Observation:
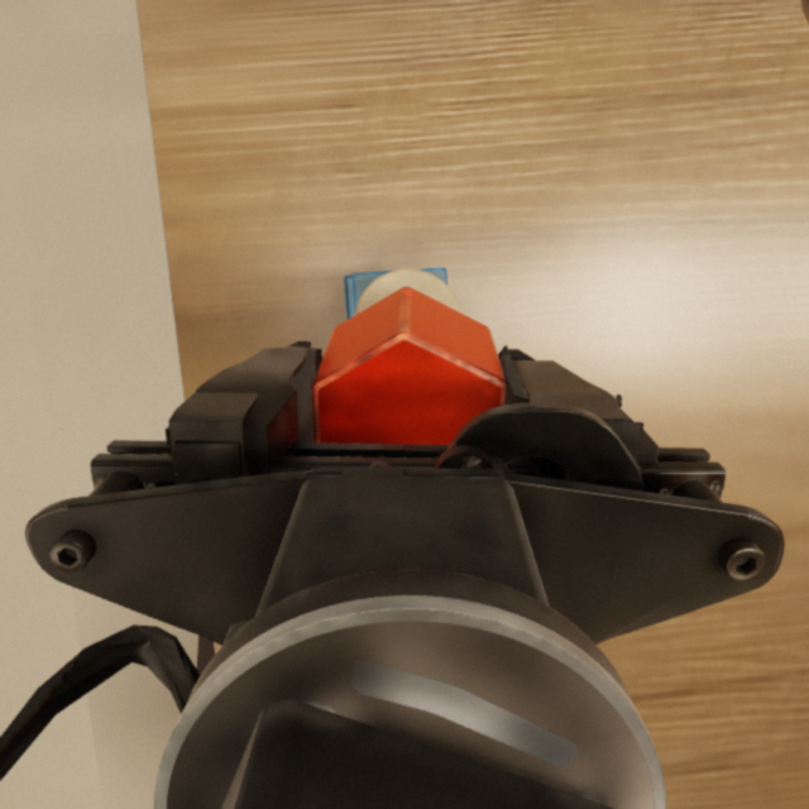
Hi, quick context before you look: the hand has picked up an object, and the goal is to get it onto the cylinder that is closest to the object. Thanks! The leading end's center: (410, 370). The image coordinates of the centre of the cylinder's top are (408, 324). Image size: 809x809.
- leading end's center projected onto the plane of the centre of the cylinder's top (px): (407, 363)
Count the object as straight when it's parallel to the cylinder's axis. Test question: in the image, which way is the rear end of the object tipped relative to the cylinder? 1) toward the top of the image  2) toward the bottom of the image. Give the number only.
2
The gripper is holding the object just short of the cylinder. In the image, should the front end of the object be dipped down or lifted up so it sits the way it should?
down
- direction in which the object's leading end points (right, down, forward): [0.03, -0.37, 0.93]
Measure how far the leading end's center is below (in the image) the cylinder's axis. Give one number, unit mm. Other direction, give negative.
+10.4
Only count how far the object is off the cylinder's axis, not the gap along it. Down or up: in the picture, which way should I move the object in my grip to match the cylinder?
up
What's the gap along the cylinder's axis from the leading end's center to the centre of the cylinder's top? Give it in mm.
Hard to tell from nearly end-on: probably 8 to 29 mm. A look from the side would settle it.
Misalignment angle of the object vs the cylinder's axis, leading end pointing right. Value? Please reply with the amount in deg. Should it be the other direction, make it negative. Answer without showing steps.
+4
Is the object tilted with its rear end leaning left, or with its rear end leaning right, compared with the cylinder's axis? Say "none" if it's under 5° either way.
none
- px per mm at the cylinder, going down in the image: 3.8
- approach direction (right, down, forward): [-0.04, -0.16, 0.99]
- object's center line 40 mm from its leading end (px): (406, 436)
